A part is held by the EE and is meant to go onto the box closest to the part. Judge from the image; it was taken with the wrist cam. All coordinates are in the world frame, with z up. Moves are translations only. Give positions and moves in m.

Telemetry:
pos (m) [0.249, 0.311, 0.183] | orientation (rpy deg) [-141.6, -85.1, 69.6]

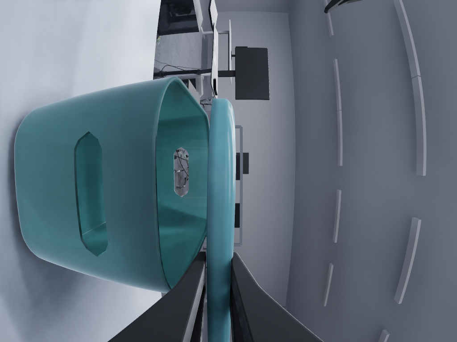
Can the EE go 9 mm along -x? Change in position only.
[-0.009, 0.000, 0.000]
